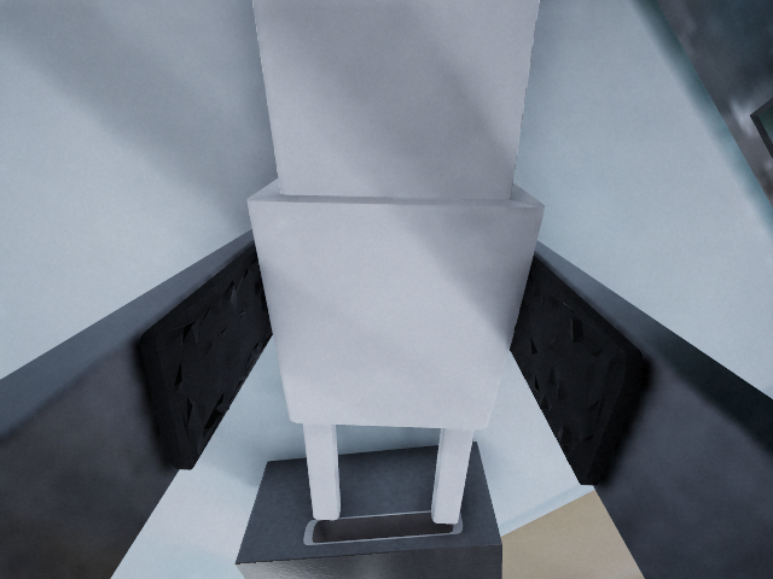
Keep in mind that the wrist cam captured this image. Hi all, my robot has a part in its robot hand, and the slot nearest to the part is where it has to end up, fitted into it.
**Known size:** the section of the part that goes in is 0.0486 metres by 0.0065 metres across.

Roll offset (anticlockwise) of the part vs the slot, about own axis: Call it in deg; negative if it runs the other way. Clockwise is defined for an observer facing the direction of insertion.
-1

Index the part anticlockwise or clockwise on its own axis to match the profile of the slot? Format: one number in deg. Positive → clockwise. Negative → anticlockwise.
-1

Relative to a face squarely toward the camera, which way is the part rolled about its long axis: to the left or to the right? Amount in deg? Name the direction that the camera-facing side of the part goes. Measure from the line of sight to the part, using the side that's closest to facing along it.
Left, 1 degree

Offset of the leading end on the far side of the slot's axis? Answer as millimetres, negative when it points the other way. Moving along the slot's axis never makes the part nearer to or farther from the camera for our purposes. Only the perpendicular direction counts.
-1.0

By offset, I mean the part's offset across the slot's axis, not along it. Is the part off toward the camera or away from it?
toward

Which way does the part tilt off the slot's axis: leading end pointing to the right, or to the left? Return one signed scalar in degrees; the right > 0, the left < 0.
-9

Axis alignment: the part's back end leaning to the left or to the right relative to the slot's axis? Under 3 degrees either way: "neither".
Right
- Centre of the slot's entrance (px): x=382, y=526
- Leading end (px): x=385, y=513
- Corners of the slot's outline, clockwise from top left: x=314, y=521, x=451, y=509, x=454, y=532, x=311, y=543
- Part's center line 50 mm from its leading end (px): x=386, y=403
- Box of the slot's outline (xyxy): [311, 509, 454, 543]
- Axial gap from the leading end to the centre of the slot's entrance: 8.6 mm
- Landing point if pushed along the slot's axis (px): x=389, y=527
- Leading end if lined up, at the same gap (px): x=378, y=512
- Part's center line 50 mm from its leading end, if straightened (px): x=358, y=409
